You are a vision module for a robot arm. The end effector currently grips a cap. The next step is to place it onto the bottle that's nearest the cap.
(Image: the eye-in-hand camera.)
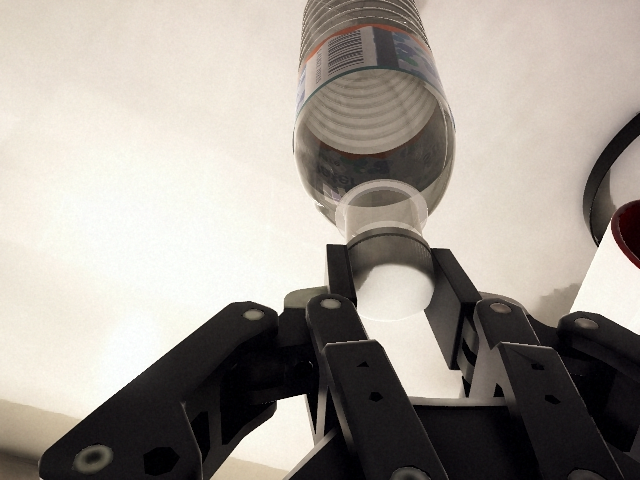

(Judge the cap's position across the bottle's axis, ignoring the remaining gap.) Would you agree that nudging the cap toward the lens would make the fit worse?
No
